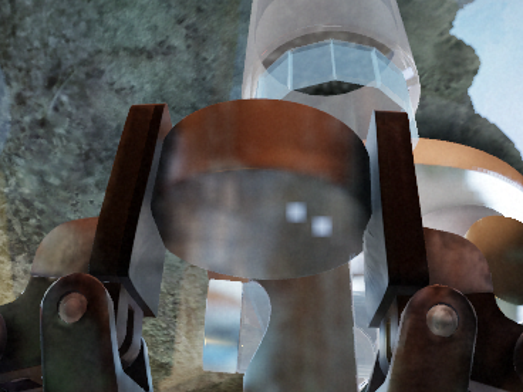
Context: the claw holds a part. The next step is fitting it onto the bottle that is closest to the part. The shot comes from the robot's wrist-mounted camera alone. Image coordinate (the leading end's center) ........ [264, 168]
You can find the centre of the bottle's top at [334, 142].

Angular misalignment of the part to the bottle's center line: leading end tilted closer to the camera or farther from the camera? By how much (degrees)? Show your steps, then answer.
If it were straight, the part would be seen about 48° from end-on
It's seen about 54° from end-on
Its back end leans 54 - 48 = 6° farther from the camera, so its leading end points closer to the camera
Final answer: closer, 6°

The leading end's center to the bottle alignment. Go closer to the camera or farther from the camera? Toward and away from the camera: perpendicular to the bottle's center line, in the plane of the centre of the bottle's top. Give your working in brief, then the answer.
Leading end at [264, 168], bottle at [334, 142]
Gap along the axis ≈ 9.0 mm
Pushed straight on, it lands at [266, 137]
Its miss has a component of 5.2 px closer to the camera
Scale that way ≈ 3.29 px/mm
Offset = 5.2 / 3.29 = 1.6 mm
Final answer: farther

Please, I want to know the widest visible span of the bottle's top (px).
168 px

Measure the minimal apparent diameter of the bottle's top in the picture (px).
119 px

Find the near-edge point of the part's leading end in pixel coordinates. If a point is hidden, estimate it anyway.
[256, 95]

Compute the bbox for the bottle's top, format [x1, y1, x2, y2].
[250, 75, 418, 195]

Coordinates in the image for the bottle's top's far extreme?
[331, 195]

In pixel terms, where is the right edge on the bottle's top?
[417, 141]

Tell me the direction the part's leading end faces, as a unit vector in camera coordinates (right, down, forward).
[0.02, -0.84, 0.54]

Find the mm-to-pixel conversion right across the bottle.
4.6

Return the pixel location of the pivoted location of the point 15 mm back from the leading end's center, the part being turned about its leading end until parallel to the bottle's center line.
[261, 228]

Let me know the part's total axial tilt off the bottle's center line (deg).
6°
